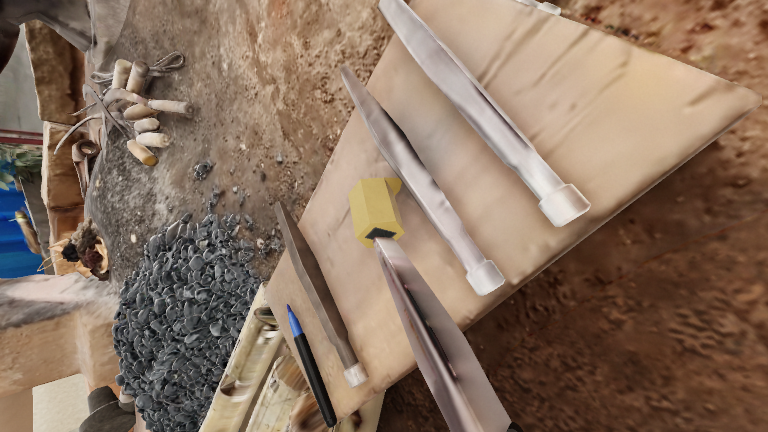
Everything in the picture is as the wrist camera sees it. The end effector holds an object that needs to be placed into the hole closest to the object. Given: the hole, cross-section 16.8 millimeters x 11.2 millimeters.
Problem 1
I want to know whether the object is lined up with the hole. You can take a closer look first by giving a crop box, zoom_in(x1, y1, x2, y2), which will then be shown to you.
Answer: zoom_in(310, 180, 460, 330)
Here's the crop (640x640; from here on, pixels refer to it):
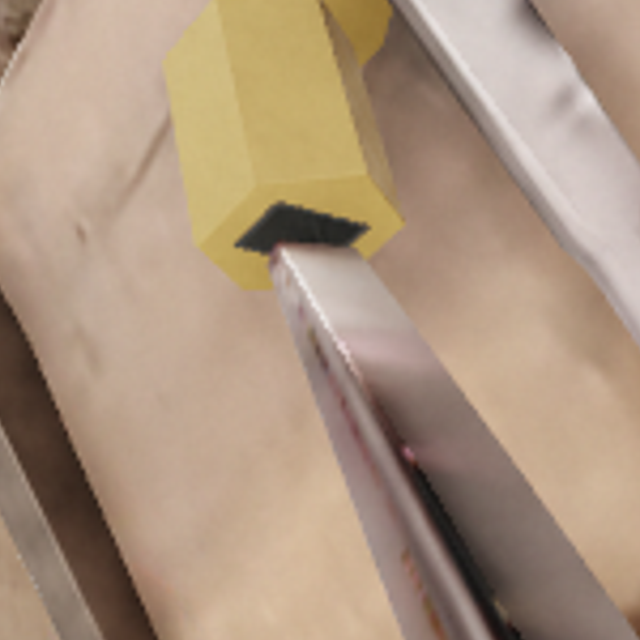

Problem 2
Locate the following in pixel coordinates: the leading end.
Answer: (311, 254)

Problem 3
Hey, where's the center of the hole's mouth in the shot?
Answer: (302, 236)

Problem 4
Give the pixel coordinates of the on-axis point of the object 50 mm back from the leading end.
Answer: (435, 492)

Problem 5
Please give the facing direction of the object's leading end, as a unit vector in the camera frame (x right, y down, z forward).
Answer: [-0.32, -0.55, 0.77]

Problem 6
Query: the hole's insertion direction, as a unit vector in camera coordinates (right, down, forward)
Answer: [-0.20, -0.77, 0.60]

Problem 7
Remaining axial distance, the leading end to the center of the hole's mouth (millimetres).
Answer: 4.9 mm

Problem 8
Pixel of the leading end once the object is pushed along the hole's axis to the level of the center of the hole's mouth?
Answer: (305, 229)

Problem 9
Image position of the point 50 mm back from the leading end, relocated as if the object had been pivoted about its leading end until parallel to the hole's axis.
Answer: (384, 558)

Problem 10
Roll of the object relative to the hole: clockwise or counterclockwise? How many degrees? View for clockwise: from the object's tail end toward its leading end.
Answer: Counterclockwise, 11 degrees

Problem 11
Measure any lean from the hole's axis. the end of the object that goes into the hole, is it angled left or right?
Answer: left

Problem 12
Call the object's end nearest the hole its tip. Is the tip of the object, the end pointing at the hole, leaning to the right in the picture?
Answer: No

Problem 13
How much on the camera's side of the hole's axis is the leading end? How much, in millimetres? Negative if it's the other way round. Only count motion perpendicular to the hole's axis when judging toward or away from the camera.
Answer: 1.8

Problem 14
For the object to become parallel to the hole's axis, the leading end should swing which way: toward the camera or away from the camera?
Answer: Toward

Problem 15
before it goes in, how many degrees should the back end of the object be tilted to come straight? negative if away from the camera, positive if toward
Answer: -15°
